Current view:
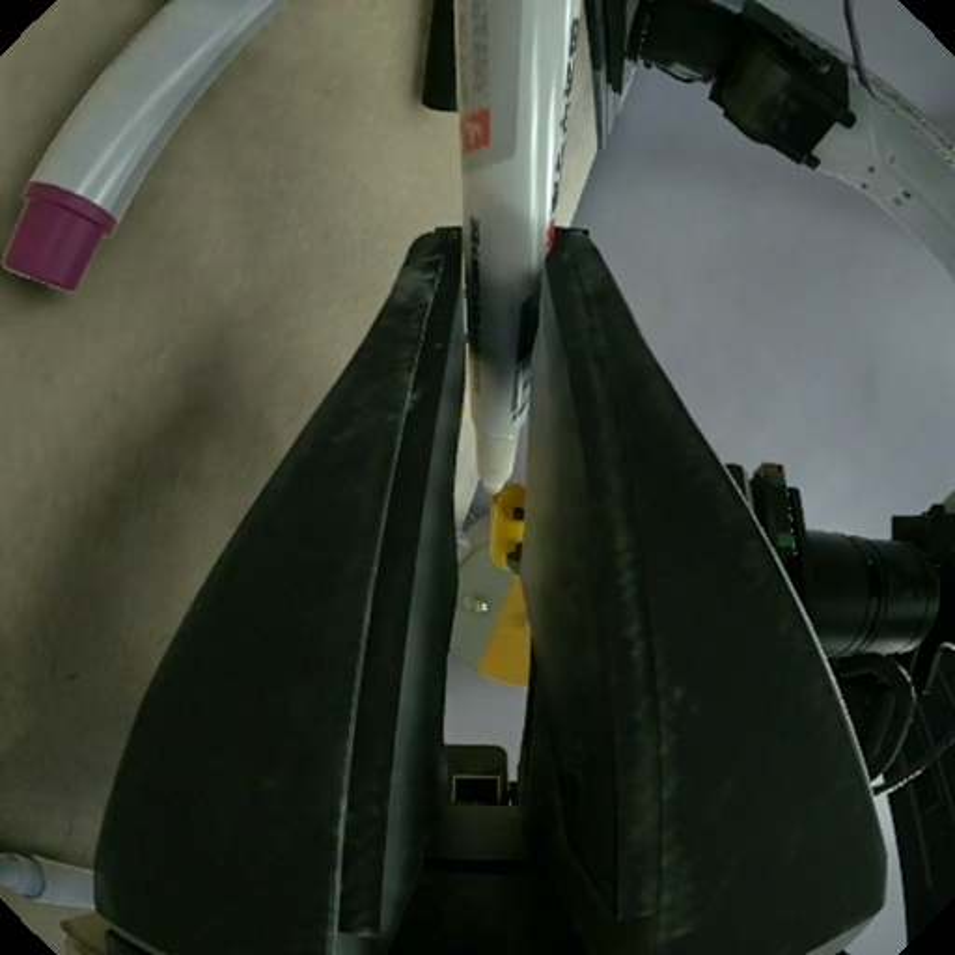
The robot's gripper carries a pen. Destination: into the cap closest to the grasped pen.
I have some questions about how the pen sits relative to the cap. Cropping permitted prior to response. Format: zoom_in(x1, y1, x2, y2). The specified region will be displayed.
zoom_in(400, 370, 590, 560)
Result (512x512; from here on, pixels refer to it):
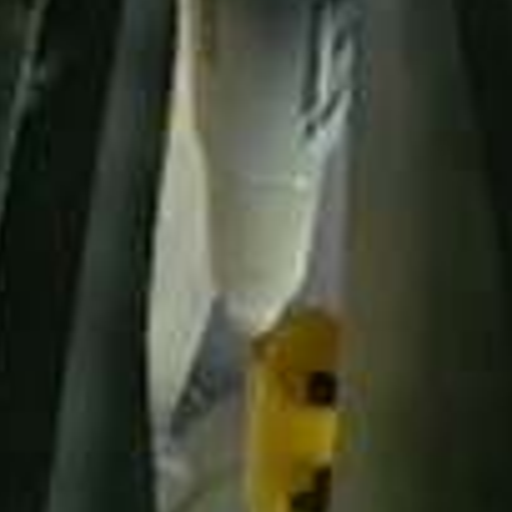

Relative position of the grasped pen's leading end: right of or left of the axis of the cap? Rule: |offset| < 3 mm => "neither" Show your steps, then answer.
Leading end at (251, 335), cap at (318, 359)
Gap along the axis ≈ 0.8 mm
Pushed straight in, it lands at (251, 338)
Its miss has a component of 68.9 px left
Scale that way ≈ 10.95 px/mm
Offset = 68.9 / 10.95 = 6.3 mm
Answer: Left

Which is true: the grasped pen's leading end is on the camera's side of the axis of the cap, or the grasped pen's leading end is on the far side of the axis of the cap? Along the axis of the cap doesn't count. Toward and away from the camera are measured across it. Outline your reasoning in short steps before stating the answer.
Leading end at (251, 335), cap at (318, 359)
Gap along the axis ≈ 0.8 mm
Pushed straight in, it lands at (251, 338)
Its miss has a component of 13.5 px away from the camera
Scale that way ≈ 9.98 px/mm
Offset = 13.5 / 9.98 = 1.4 mm
Answer: Far side

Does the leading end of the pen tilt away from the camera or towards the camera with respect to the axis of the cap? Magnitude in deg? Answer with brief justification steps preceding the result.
Leading end at (251, 335)
30 mm back along its center line: (263, 149)
If it were straight, that would be at (259, 150)
The difference has a component of 1.5 px away from the camera
At about 12.07 px/mm, that's 1.5 / 12.07 = 0.1 mm
Its back end leans asin(0.1 / 30) = 0° that way
Answer: 0°

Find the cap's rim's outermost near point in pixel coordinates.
(314, 407)

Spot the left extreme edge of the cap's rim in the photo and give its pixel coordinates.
(267, 354)

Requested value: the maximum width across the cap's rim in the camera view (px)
102

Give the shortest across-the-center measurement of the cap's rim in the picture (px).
93

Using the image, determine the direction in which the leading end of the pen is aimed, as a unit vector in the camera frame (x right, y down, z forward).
[0.00, 0.46, 0.89]
